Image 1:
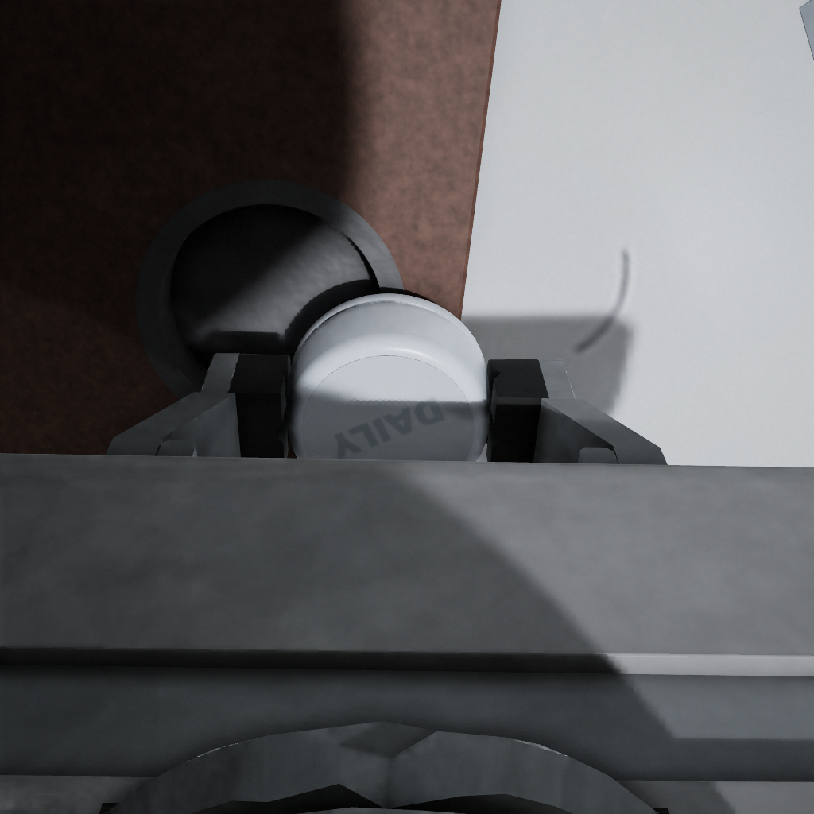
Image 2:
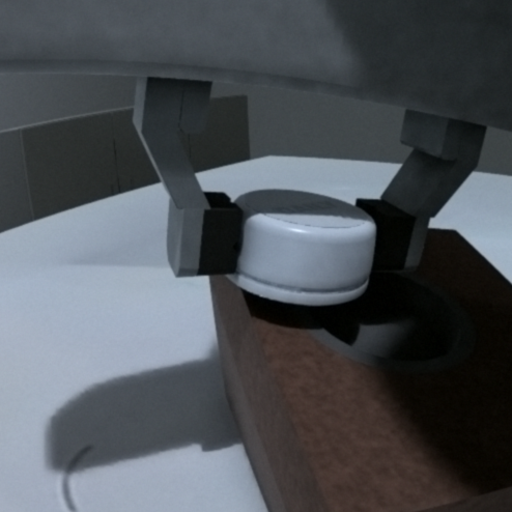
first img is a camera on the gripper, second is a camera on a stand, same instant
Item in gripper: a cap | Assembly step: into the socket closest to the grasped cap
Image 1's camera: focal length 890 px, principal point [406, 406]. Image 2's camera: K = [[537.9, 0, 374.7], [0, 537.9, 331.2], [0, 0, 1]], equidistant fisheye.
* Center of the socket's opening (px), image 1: [272, 316]
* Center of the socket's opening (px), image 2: [384, 308]
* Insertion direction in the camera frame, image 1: [-0.04, -0.40, 0.91]
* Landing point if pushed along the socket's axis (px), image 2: [290, 289]
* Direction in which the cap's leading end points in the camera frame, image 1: [-0.01, -0.52, 0.86]
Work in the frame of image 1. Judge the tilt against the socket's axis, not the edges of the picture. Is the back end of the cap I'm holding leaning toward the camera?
No.
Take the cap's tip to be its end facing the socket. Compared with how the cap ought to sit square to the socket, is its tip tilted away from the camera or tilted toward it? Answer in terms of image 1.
Toward it
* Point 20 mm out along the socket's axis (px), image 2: [404, 246]
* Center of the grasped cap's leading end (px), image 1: [388, 382]
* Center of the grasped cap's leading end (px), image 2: [294, 272]
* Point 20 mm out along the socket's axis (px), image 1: [261, 350]
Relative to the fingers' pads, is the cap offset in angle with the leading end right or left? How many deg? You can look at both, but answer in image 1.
0°
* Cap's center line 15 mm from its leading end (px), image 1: [388, 421]
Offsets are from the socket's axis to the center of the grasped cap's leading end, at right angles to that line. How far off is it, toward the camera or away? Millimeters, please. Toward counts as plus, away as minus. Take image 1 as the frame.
-9.0 mm
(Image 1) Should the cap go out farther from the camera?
No
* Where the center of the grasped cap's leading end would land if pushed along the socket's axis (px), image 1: [388, 372]
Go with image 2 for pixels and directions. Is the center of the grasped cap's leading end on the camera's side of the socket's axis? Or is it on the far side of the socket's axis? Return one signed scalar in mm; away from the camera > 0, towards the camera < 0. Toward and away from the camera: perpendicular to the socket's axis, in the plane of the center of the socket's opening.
-2.7
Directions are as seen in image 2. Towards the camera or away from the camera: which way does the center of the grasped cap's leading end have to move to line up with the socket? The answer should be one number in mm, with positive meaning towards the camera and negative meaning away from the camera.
-2.7
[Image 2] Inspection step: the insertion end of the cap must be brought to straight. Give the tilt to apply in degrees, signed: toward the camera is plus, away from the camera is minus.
-7°
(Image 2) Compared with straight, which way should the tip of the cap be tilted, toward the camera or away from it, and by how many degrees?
Away from the camera, 7°
